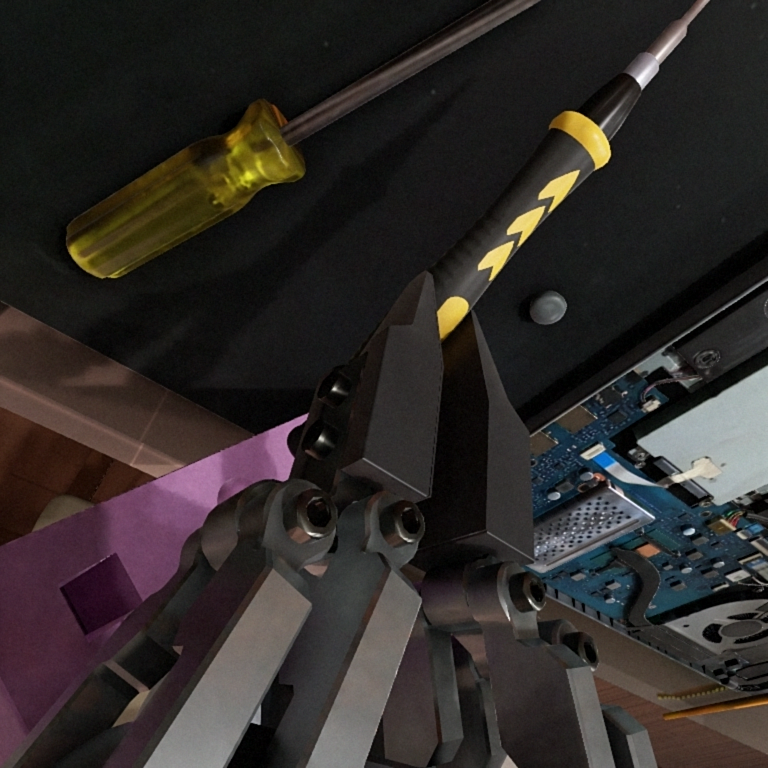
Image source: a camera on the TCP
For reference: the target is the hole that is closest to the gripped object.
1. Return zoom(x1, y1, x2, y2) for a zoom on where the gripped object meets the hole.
zoom(140, 390, 320, 570)
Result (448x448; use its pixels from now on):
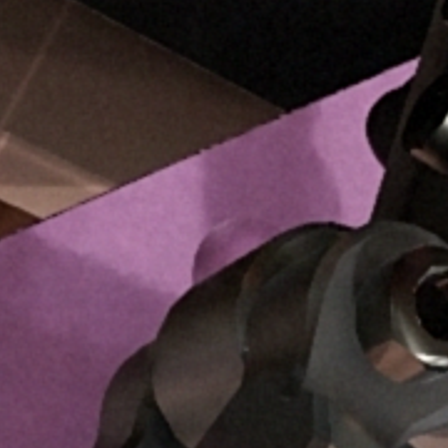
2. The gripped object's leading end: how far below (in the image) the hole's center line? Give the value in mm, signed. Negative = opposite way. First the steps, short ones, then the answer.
Leading end at [405, 163], hole at [260, 292]
Gap along the axis ≈ 27.2 mm
Pushed straight in, it lands at [240, 264]
Its miss has a component of 34.4 px toward the top of the picture
Scale that way ≈ 8.83 px/mm
Offset = 34.4 / 8.83 = 3.9 mm
=> -3.9
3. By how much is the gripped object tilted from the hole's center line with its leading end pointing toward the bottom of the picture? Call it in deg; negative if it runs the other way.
+16
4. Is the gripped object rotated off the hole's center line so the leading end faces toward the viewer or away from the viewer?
toward
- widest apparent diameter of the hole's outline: 160 px
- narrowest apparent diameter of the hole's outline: 122 px
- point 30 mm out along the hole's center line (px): [445, 183]
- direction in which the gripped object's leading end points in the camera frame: [-0.65, 0.73, 0.23]
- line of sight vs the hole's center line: 44°
